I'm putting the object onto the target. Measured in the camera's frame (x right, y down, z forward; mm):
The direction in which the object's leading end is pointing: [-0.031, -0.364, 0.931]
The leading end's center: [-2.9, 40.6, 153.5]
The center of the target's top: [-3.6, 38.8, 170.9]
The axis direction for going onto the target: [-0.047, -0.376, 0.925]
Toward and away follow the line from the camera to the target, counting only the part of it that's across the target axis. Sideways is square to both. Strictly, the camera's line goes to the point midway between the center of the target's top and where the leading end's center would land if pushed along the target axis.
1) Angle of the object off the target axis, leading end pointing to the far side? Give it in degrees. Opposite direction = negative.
1
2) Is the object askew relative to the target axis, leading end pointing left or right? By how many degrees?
1° right
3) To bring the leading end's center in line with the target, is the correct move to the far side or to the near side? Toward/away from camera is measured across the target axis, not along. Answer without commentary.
Far side
